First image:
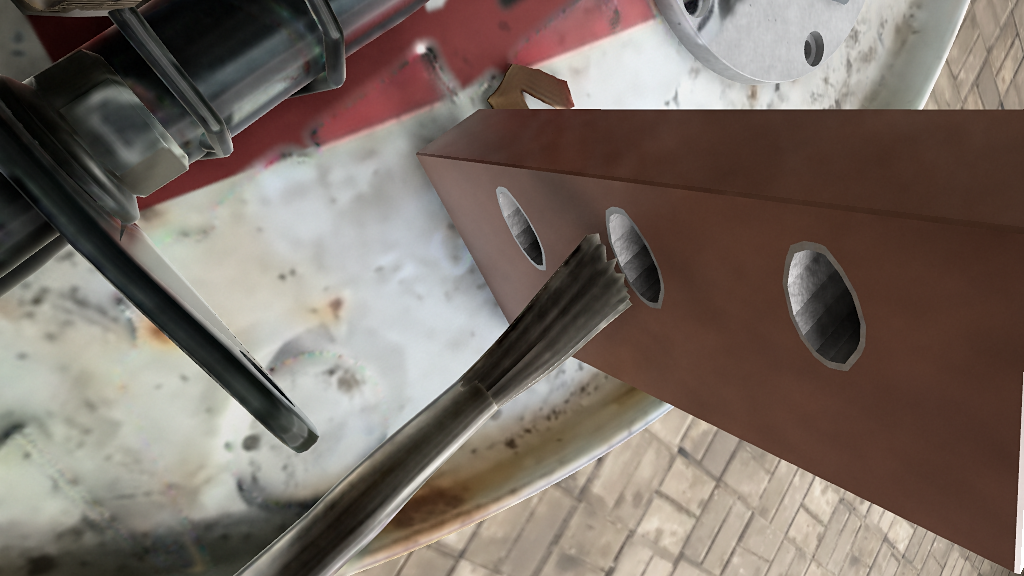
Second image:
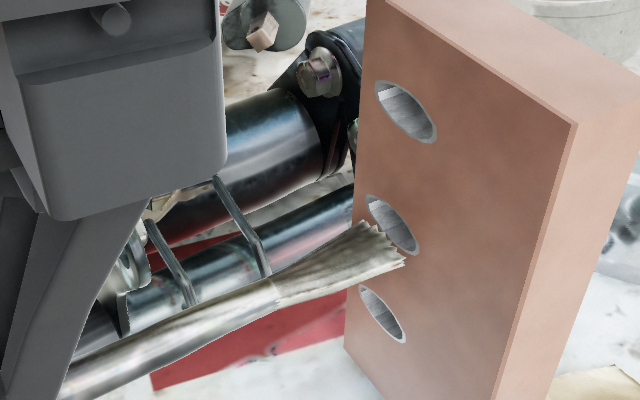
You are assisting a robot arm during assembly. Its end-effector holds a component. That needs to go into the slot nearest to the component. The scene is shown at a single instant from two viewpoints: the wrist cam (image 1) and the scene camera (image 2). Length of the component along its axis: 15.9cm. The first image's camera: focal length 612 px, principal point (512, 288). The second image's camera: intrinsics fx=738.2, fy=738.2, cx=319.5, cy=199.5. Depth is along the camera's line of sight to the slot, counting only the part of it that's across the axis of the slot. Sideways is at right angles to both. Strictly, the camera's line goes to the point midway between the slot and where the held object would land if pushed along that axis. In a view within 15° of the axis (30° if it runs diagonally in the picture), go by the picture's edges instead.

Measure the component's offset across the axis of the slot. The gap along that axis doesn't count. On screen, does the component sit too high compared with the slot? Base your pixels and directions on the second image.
No

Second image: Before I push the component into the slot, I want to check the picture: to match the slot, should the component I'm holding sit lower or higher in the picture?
higher

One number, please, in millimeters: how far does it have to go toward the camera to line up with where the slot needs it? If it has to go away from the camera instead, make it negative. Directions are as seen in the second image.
+2 mm

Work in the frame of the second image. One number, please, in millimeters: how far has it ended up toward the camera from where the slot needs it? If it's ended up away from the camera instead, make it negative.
-2 mm
